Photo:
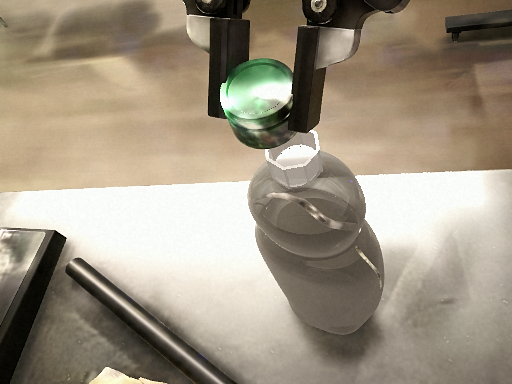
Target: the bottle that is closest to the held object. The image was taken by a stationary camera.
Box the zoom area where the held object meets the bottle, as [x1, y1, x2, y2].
[180, 20, 350, 190]
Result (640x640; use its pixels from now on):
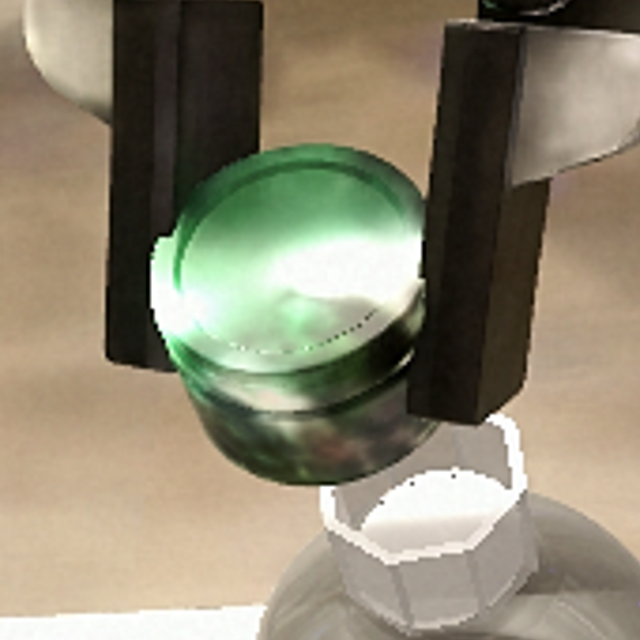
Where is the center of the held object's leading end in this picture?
(326, 371)
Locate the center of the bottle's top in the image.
(419, 473)
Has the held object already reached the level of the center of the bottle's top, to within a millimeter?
no
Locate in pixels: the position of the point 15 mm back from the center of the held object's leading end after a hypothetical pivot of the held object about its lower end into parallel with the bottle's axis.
(297, 277)
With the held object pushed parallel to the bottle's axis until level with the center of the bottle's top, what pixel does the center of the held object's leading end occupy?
(350, 449)
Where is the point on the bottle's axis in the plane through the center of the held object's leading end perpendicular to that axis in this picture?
(399, 395)
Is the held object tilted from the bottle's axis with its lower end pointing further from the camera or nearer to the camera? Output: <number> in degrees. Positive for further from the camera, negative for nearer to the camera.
4
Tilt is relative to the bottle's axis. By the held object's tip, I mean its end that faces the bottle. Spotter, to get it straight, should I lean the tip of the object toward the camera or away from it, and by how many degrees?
Toward the camera, 4°
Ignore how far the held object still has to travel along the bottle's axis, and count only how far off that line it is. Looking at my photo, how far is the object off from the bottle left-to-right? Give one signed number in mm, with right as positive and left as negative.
-6.9 mm
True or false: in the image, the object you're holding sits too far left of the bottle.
True
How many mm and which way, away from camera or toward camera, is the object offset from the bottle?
6.3 mm away from the camera.
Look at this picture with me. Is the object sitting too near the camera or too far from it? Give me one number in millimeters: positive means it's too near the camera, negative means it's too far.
-6.3 mm
